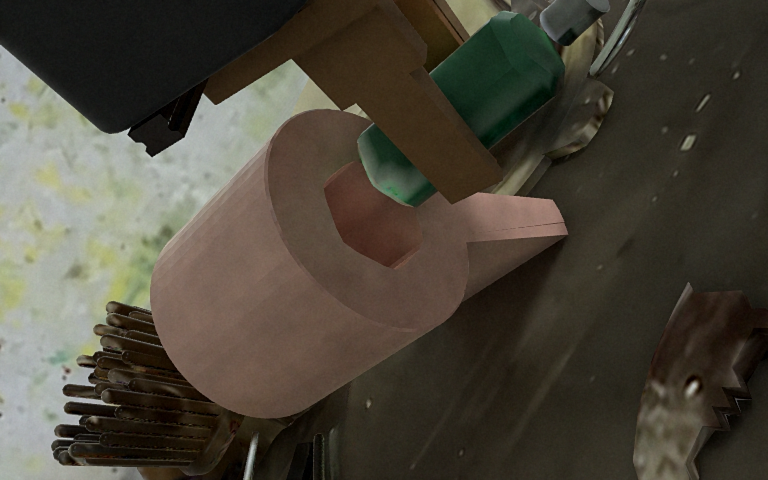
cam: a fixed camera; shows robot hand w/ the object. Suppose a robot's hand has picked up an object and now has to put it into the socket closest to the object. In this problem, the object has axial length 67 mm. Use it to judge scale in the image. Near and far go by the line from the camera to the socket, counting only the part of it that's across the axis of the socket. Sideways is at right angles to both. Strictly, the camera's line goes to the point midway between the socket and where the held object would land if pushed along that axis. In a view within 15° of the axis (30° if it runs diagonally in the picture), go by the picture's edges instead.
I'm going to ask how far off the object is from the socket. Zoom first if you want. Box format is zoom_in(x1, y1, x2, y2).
zoom_in(180, 0, 630, 450)
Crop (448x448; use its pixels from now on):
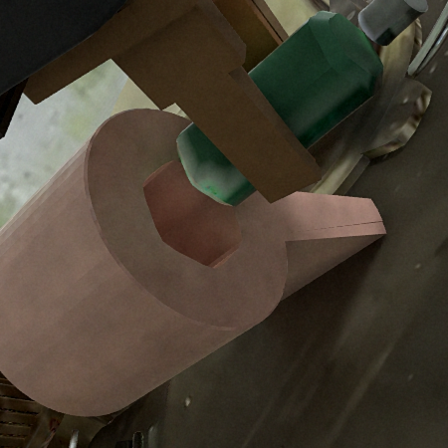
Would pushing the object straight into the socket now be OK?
No. Swing the object's rear end 5° towards the camera, pivoting on its leading end. Shift the object 0.0059 m down in the image and 0.0063 m towards the camera. Then slide it straight in.
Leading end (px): [206, 172]
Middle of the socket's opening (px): [194, 213]
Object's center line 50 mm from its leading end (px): [356, 43]
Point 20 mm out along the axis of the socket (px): [245, 171]
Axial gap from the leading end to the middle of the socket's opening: 0.0064 m
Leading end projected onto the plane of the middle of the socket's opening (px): [191, 185]
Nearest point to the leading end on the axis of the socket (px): [209, 200]
